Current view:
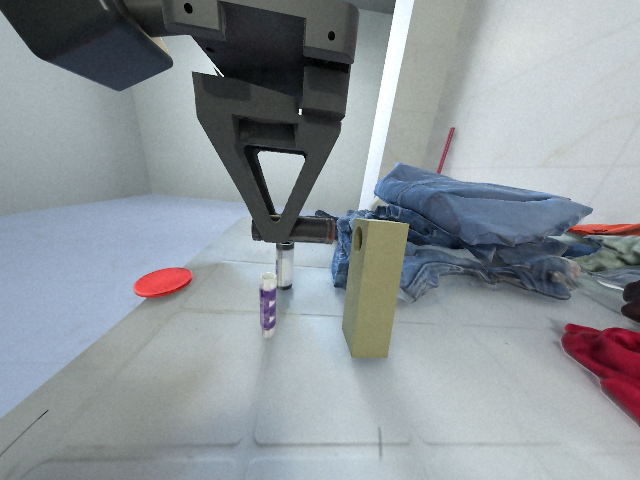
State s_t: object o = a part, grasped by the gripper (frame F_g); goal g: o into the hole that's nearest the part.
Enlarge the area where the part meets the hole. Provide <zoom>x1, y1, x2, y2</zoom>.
<zoom>200, 140, 390, 330</zoom>
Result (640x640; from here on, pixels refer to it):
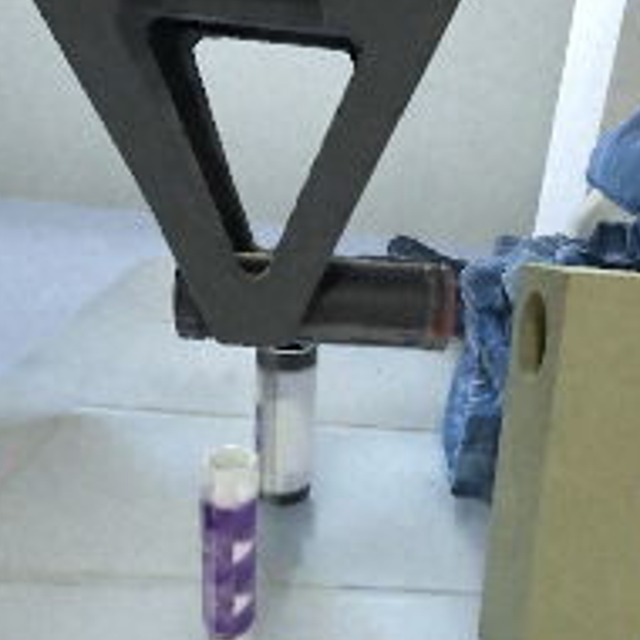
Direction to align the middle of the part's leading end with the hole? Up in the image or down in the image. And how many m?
0.005 m down
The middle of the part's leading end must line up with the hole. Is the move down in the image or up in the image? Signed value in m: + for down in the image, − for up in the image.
0.005
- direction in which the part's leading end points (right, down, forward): [0.99, 0.05, 0.13]
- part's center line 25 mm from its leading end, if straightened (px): (334, 300)
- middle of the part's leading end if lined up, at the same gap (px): (443, 329)
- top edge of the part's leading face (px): (447, 265)
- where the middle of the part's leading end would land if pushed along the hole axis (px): (533, 315)
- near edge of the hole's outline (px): (546, 337)
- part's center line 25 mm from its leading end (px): (334, 302)
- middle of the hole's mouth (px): (531, 335)
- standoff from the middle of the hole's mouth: 0.021 m
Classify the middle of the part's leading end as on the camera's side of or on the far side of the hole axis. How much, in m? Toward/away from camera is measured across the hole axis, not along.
Can't tell exactly from this view: probably between 0.008 m to the camera's side and 0.003 m to the far side. A closer look or another angle would help.
